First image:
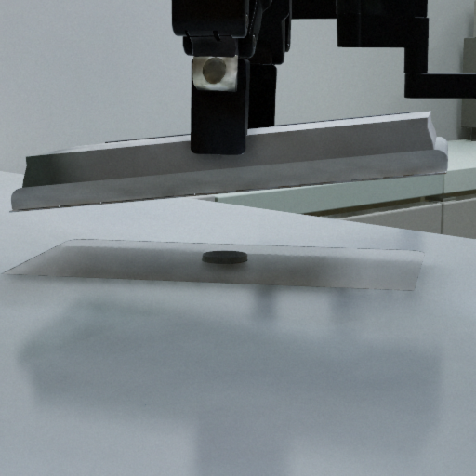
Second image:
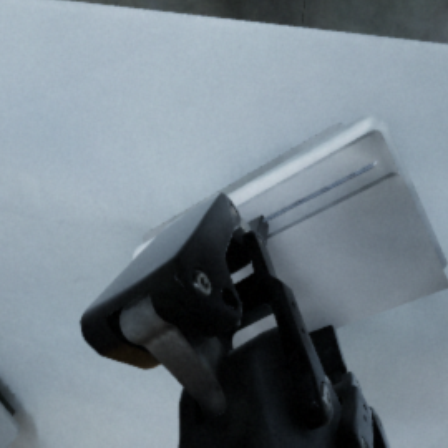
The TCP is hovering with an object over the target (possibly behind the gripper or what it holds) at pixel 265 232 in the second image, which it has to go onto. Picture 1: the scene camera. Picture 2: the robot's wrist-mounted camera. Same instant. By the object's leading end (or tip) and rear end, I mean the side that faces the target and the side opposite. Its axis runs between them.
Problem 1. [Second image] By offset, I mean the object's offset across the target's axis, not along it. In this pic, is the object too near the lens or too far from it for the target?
Too near
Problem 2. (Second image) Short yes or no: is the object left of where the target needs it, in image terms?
No
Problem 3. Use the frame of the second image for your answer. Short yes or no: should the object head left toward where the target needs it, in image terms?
Yes
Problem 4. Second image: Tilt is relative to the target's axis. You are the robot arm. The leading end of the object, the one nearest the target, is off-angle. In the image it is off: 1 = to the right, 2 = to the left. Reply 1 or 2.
1
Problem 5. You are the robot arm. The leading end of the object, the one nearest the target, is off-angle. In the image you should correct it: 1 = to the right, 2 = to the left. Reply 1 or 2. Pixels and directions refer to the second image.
2
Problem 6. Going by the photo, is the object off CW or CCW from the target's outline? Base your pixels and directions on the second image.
It's off 2° CCW.
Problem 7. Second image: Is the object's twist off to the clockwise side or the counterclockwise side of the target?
counterclockwise
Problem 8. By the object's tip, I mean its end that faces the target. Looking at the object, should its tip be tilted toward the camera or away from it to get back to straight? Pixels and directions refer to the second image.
away
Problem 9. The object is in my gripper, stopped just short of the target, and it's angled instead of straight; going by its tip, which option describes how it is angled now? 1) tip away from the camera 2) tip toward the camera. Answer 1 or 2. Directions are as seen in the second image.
2
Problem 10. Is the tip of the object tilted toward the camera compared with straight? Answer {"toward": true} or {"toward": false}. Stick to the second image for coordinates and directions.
{"toward": true}
